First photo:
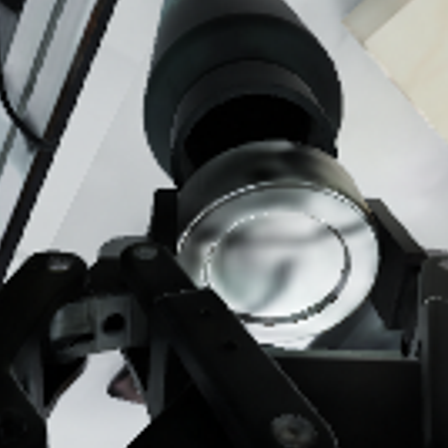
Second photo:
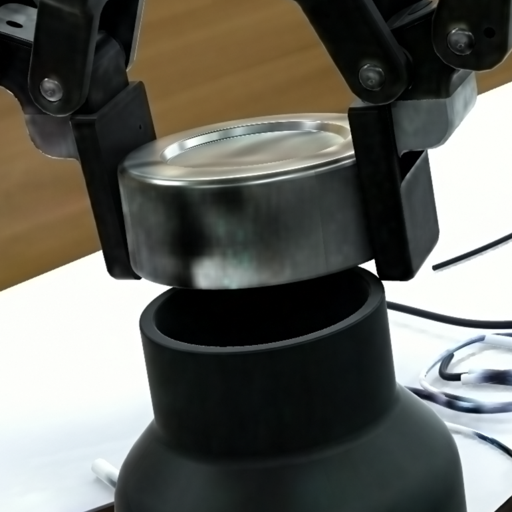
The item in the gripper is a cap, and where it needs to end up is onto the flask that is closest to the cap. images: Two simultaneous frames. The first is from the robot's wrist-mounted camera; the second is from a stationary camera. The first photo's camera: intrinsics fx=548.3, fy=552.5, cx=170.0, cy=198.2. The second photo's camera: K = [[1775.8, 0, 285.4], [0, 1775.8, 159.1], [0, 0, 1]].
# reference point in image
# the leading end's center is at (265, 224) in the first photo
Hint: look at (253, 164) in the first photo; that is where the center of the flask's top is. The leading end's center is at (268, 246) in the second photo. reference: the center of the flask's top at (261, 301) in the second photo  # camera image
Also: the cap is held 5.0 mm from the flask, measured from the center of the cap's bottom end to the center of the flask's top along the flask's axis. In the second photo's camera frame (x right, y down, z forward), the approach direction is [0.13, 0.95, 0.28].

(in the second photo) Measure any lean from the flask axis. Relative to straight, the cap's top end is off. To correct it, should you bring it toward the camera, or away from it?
toward

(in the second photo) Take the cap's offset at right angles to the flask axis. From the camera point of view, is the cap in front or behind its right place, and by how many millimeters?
Behind, 18 mm

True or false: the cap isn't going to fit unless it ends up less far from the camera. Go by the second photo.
True

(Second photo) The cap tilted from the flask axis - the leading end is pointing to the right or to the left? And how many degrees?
Left, 1°

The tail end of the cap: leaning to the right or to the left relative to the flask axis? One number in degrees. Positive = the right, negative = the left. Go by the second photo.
1

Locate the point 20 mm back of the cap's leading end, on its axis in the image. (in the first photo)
(275, 268)

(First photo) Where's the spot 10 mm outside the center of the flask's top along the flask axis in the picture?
(257, 180)

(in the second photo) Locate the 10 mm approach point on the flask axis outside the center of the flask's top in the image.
(254, 254)

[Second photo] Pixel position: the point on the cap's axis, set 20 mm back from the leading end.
(255, 152)

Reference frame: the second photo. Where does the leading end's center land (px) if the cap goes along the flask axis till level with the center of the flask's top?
(271, 269)

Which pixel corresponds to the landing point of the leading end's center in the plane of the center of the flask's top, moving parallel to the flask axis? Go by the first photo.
(263, 215)

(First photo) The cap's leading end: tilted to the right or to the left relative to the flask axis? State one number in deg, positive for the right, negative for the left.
0
